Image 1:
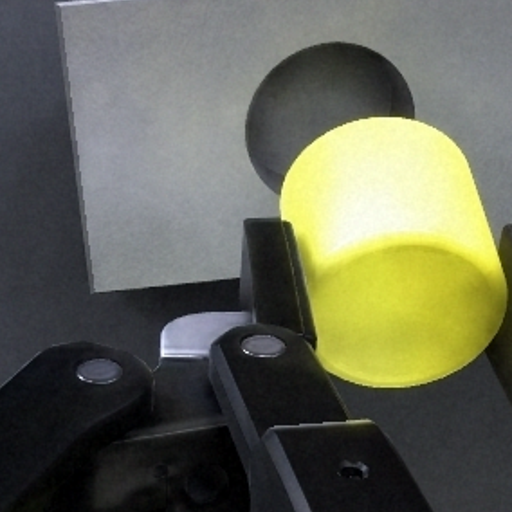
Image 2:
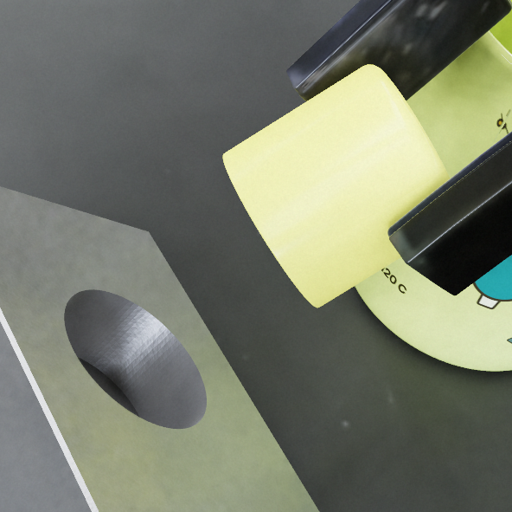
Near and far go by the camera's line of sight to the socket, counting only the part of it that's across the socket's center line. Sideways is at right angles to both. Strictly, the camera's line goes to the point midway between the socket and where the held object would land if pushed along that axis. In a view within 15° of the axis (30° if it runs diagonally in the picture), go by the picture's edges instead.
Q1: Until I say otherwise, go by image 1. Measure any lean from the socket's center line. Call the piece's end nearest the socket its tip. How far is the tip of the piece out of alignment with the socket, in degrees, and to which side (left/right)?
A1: 4.6 degrees, right
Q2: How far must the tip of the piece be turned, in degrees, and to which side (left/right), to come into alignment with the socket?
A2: 4.6 degrees, left
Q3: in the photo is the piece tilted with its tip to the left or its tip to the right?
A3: right
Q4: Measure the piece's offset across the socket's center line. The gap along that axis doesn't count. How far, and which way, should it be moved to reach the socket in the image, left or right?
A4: 1 mm left
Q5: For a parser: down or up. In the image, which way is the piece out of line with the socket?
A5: down
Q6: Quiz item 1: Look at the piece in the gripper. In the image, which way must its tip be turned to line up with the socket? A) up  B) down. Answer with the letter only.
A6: B
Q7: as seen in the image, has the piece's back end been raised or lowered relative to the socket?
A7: it's been lowered.
